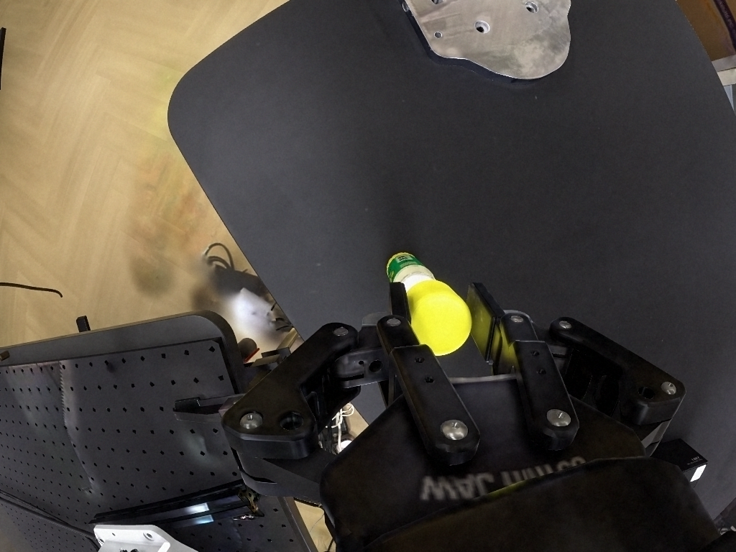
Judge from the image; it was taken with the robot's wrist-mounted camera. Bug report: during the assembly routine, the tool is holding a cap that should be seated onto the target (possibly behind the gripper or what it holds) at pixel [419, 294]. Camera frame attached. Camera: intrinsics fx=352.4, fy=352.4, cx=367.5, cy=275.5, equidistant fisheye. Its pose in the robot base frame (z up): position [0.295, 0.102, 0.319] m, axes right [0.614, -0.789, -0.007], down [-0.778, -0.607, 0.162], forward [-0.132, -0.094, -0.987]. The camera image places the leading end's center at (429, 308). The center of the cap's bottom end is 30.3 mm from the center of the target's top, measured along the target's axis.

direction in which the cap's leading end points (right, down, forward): [0.01, -0.17, 0.98]
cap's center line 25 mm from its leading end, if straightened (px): (438, 322)
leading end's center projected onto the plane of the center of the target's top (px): (421, 296)
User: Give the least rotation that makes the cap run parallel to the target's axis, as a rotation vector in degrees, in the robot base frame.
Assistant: [0, 1, 0]
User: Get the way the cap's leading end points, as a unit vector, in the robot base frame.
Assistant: [0.01, 0.01, -1.00]
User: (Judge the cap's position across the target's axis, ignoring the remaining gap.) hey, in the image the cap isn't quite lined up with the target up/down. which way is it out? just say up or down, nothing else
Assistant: down
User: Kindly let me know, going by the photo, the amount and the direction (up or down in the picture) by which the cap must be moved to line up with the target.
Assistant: Up, 1.2 mm
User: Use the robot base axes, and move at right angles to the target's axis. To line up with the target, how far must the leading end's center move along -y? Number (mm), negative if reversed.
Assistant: -1.9
